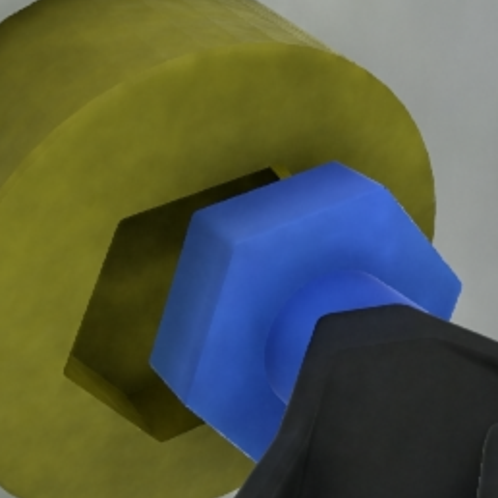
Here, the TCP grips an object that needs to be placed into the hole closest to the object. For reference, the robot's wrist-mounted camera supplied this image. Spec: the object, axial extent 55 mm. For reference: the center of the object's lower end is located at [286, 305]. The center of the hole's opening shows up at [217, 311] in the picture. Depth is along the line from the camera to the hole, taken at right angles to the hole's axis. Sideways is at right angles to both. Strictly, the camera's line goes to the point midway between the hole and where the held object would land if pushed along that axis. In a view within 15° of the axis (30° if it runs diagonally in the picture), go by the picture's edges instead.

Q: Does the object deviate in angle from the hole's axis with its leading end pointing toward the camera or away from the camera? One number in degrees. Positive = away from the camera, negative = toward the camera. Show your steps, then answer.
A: Leading end at [286, 305]
10 mm back along its center line: [317, 330]
If it were straight, that would be at [320, 339]
The difference has a component of 7.5 px toward the camera
At about 4.21 px/mm, that's 7.5 / 4.21 = 1.8 mm
Its rear end leans asin(1.8 / 10) = 10° that way, so its leading end points away from the camera
Answer: 10
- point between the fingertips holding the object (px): [386, 378]
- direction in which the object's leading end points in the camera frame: [-0.46, -0.39, 0.80]
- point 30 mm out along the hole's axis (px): [315, 419]
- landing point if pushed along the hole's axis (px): [260, 279]
